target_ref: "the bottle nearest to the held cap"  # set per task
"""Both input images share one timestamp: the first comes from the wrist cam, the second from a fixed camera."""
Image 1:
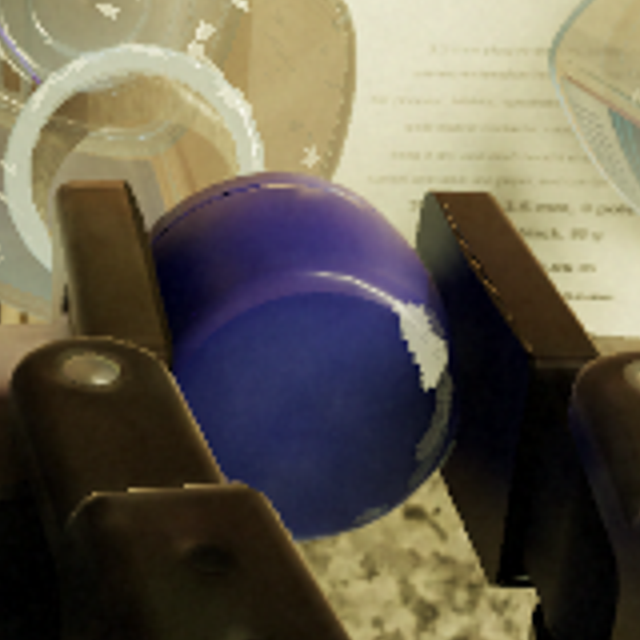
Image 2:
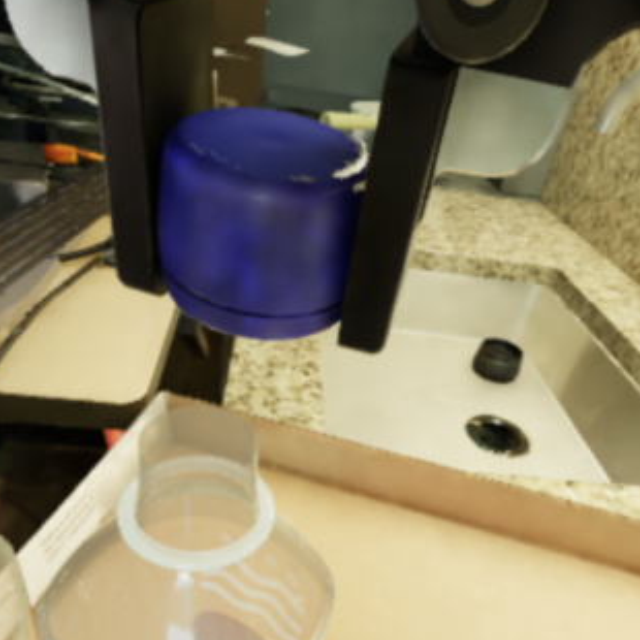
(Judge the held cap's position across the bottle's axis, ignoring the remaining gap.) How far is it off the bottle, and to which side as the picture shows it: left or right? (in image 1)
8.9 mm to the right
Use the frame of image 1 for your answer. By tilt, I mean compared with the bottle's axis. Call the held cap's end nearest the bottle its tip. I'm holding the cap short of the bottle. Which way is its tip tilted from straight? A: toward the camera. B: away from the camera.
A
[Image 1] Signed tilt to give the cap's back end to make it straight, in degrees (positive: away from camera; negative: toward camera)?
-9°
